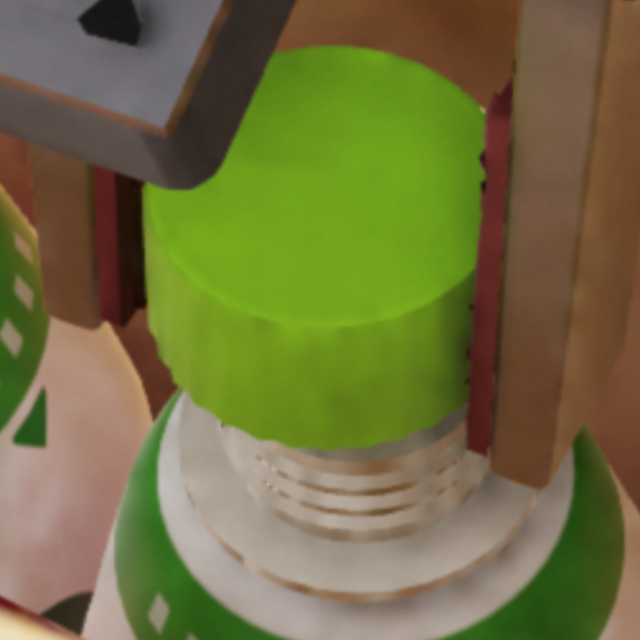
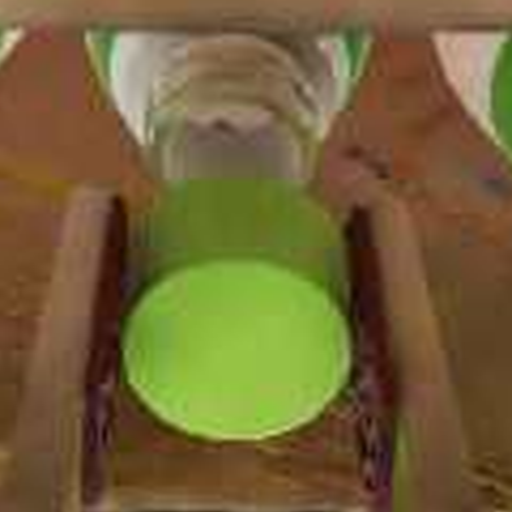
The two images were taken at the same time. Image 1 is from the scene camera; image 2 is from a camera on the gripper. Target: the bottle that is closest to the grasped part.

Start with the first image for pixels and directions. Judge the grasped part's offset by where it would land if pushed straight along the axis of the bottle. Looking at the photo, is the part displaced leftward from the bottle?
Yes
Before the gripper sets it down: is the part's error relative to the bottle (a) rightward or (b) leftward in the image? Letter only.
b
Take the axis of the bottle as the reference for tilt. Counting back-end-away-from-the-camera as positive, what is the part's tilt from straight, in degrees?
2.9 degrees
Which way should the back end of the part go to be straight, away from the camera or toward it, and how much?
Toward the camera, 2.9 degrees.
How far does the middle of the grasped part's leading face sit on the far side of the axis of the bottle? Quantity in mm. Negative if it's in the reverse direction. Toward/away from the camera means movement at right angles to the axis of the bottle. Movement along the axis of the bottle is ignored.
-5
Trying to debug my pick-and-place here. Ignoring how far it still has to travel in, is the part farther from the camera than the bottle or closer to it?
Closer
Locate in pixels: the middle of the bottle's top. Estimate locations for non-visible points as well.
(359, 344)
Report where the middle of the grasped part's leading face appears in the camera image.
(331, 299)
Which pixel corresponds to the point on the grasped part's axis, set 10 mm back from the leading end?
(329, 227)
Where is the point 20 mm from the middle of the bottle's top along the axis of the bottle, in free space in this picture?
(352, 215)
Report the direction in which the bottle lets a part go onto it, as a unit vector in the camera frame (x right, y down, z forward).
[0.05, 0.55, 0.84]
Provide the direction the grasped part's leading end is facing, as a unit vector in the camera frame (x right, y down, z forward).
[0.04, 0.59, 0.81]
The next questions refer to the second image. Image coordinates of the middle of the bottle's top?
(231, 159)
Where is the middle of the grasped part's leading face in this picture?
(234, 265)
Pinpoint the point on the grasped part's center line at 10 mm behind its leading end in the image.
(235, 317)
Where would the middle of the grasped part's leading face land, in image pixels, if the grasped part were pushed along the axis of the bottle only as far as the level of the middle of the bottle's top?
(233, 189)
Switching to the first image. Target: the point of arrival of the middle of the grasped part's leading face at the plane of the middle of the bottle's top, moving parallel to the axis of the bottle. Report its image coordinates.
(337, 395)
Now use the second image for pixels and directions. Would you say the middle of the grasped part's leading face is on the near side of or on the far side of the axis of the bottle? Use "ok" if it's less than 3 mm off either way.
far side
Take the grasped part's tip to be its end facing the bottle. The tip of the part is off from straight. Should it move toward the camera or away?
toward
